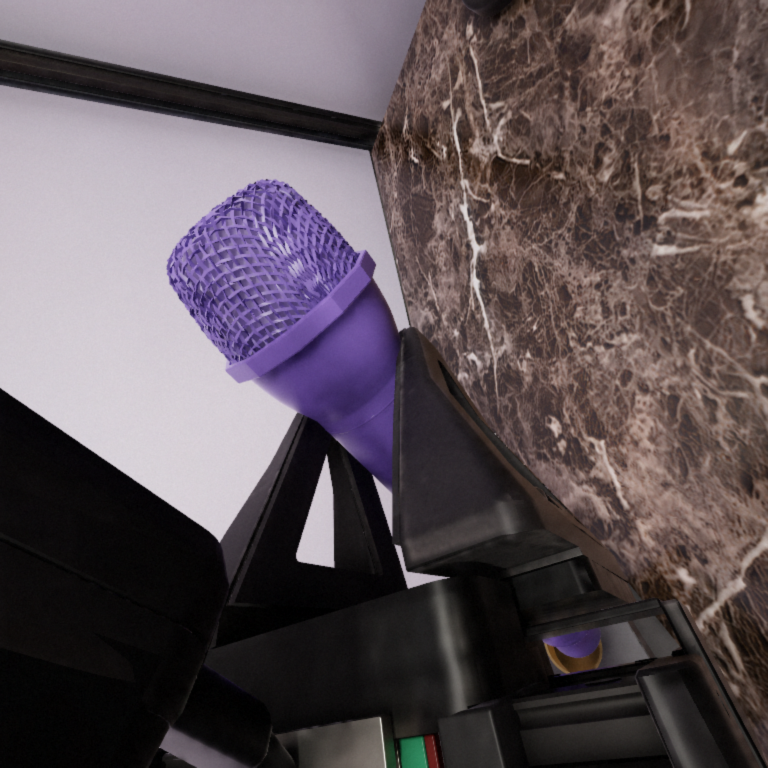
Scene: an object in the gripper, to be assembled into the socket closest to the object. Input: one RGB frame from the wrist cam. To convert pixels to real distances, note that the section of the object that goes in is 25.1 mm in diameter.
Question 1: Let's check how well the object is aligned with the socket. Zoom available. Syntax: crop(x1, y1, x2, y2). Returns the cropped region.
crop(490, 570, 640, 720)
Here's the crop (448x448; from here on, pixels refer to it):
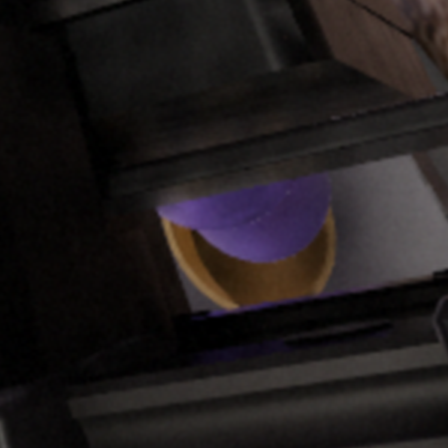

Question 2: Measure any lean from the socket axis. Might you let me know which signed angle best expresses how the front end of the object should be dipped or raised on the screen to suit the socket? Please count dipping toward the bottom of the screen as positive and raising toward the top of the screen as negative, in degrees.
-11°

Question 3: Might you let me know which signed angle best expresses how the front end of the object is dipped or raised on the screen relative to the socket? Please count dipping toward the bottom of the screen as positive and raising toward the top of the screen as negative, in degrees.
+11°

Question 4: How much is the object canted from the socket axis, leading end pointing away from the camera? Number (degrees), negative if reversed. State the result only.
-8

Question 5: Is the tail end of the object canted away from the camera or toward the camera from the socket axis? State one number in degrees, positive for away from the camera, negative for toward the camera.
8

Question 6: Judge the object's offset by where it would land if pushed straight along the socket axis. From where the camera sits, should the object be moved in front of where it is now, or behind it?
behind

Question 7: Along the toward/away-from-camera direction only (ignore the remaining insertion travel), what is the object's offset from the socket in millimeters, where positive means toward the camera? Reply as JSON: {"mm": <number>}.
{"mm": 5}

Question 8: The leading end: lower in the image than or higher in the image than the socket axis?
higher

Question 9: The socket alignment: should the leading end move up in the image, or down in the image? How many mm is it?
6 mm down
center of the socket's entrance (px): (244, 217)
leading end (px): (253, 180)
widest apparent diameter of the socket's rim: 189 px
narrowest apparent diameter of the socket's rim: 148 px
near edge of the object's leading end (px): (329, 217)
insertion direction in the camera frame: [0.60, 0.54, 0.59]
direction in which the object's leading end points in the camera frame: [0.58, 0.70, 0.41]
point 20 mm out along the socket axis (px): (206, 198)
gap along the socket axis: 16 mm
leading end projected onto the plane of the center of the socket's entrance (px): (282, 196)
